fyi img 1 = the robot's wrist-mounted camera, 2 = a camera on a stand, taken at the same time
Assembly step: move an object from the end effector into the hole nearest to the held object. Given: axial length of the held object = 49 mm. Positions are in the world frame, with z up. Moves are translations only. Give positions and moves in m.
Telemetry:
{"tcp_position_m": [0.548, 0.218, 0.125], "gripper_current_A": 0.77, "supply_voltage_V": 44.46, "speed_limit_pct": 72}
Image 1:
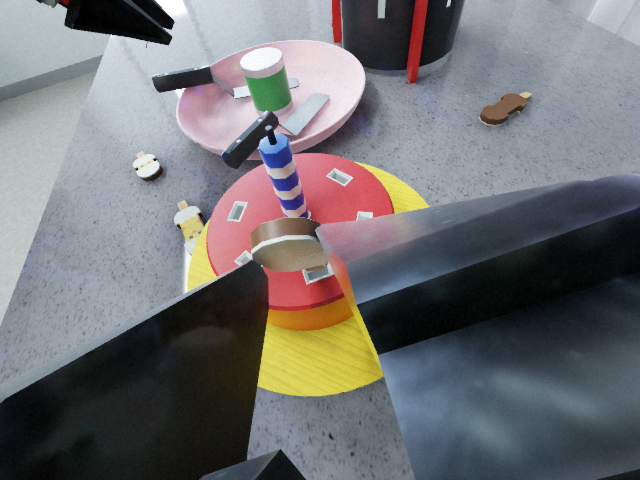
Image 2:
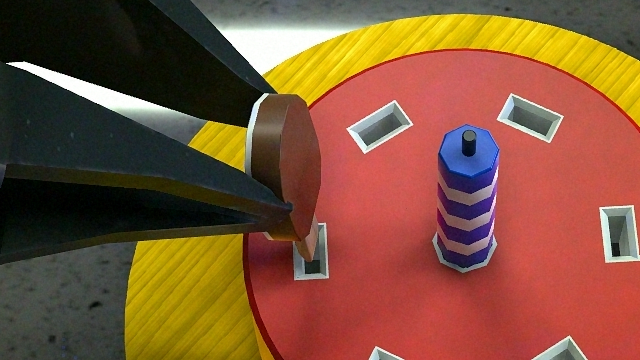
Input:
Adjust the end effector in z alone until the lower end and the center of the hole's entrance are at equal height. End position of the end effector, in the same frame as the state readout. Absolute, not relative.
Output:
[0.548, 0.218, 0.122]
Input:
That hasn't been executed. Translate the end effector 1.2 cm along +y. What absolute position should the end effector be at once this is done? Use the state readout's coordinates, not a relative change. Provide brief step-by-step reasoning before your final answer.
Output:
Now at [0.548, 0.218, 0.125]
Move by [0.000, 0.012, 0.000]
x: 0.548 + 0.000 = 0.548
y: 0.218 + 0.012 = 0.230
z: 0.125 + 0.000 = 0.125
Answer: [0.548, 0.230, 0.125]
